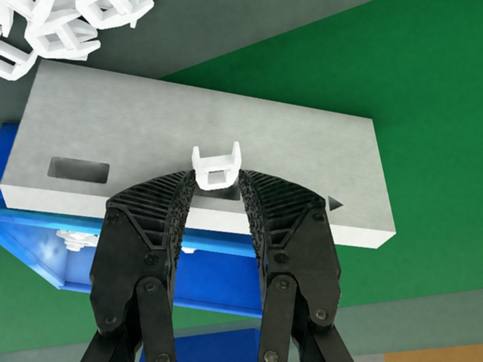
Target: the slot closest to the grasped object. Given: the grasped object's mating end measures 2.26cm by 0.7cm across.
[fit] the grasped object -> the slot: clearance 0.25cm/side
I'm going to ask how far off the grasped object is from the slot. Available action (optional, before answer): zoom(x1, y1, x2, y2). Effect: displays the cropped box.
zoom(160, 110, 280, 230)
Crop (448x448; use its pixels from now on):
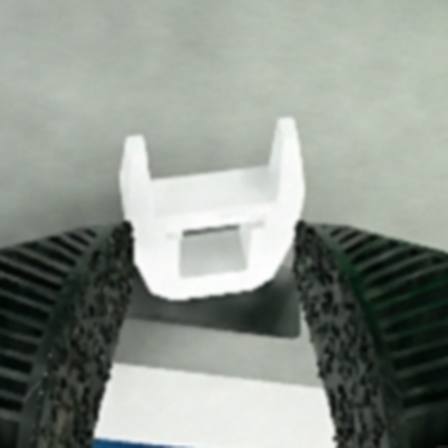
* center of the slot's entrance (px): (205, 291)
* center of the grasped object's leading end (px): (208, 276)
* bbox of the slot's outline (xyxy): [105, 241, 300, 340]
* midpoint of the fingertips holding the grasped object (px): (214, 210)
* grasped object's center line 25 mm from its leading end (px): (213, 169)
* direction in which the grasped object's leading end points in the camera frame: [-0.07, 0.54, 0.84]
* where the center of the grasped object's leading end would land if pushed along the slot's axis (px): (202, 292)
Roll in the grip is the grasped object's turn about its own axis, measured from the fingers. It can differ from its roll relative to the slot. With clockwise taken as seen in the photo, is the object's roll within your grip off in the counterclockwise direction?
Yes
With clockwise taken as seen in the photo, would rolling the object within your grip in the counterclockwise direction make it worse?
Yes
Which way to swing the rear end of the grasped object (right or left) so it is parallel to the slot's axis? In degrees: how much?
right, 11°
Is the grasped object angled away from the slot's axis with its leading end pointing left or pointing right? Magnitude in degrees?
right, 11°
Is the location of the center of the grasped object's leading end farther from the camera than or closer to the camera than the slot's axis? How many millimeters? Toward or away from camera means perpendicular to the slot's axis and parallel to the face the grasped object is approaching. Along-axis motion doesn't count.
closer, 0.4 mm
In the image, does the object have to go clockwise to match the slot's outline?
Yes.
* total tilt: 11°
